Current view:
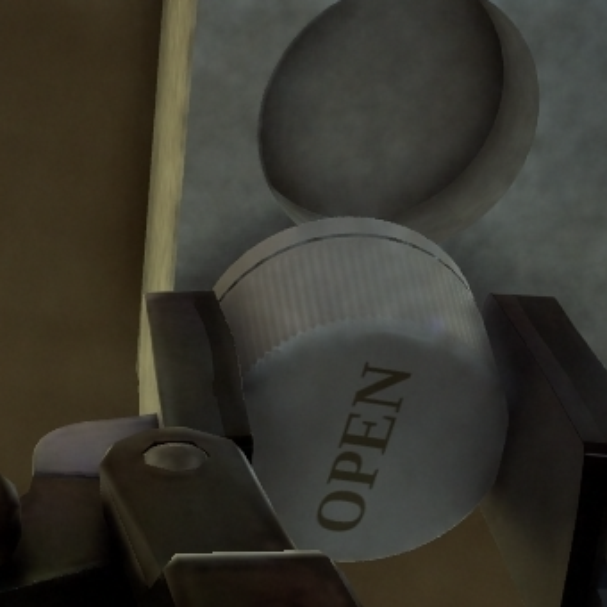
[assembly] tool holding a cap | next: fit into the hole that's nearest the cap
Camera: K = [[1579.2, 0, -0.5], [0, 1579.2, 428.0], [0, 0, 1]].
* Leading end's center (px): (333, 343)
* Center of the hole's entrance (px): (398, 122)
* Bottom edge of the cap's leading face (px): (318, 459)
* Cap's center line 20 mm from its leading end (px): (361, 442)
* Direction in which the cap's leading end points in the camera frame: [0.04, -0.55, 0.84]
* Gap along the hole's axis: 13.7 mm
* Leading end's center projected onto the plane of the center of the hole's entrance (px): (308, 297)
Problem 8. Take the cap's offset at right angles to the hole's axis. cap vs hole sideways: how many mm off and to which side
8.4 mm, left
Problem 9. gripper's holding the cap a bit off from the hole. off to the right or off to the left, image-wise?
to the left
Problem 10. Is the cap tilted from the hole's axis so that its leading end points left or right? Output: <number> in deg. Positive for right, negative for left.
4
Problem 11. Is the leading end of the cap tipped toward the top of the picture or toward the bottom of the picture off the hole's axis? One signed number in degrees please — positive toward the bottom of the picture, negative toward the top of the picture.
-7
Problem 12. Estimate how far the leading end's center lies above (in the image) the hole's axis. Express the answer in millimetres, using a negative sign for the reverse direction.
-21.2
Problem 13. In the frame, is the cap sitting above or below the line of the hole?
Below
